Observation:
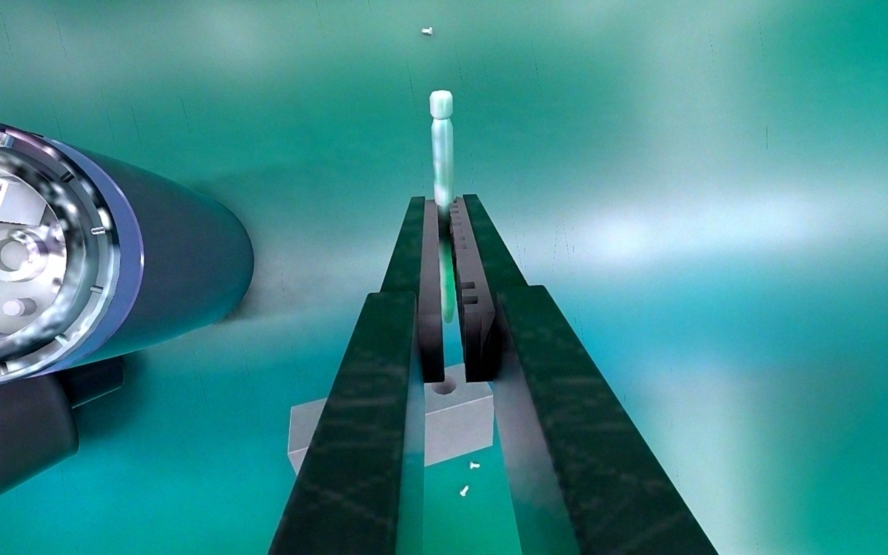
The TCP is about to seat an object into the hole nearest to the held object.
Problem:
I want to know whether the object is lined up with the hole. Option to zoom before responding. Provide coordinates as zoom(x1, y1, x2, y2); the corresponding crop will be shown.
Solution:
zoom(330, 240, 580, 490)
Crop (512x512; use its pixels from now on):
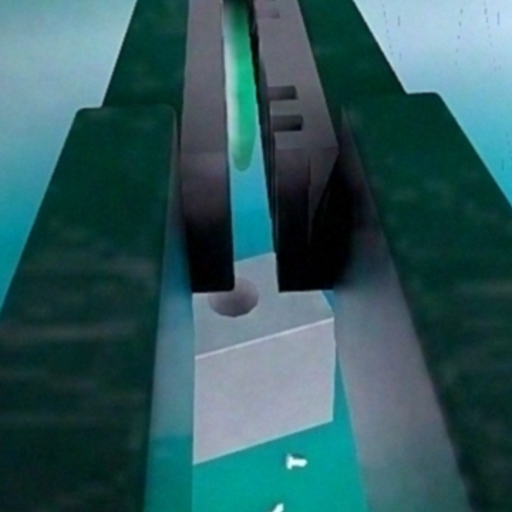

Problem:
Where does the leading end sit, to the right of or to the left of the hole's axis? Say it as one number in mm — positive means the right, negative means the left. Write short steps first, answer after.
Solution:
Leading end at [242, 175], hole at [233, 296]
Gap along the axis ≈ 28.2 mm
Pushed straight in, it lands at [248, 298]
Its miss has a component of 14.9 px to the right
Scale that way ≈ 5.51 px/mm
Offset = 14.9 / 5.51 = 2.7 mm
Answer: +2.7

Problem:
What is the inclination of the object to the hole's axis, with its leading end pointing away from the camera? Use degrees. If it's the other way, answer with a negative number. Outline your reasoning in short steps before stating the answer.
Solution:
If it were straight, the object would be seen about 51° from end-on
It's seen about 44° from end-on
Its back end leans 51 - 44 = 7° nearer to the camera, so its leading end points further from the camera
Answer: +7

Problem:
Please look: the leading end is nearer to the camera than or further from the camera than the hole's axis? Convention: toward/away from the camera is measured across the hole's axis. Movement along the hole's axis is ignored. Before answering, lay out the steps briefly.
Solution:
Leading end at [242, 175], hole at [233, 296]
Gap along the axis ≈ 28.2 mm
Pushed straight in, it lands at [248, 298]
Its miss has a component of 2.9 px nearer to the camera
Scale that way ≈ 4.26 px/mm
Offset = 2.9 / 4.26 = 0.7 mm
Answer: nearer
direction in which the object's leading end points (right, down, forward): [0.03, 0.78, 0.62]
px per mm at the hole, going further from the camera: 4.2
